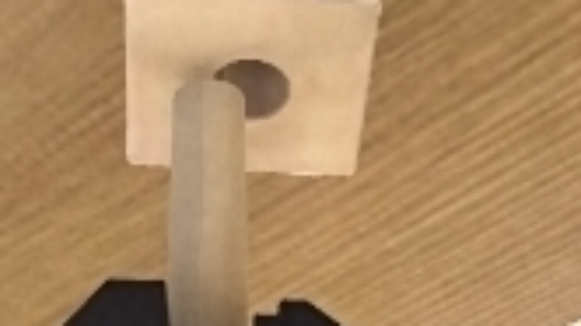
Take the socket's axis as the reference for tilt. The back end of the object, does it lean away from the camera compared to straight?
Yes
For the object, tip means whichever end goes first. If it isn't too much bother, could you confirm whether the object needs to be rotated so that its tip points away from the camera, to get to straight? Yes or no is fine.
Yes
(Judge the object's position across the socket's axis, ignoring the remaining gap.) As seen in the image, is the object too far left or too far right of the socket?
Too far left
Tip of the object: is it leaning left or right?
Left.
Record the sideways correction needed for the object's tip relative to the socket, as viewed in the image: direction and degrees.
Right, 2°
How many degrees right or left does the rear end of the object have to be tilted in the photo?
2° left.
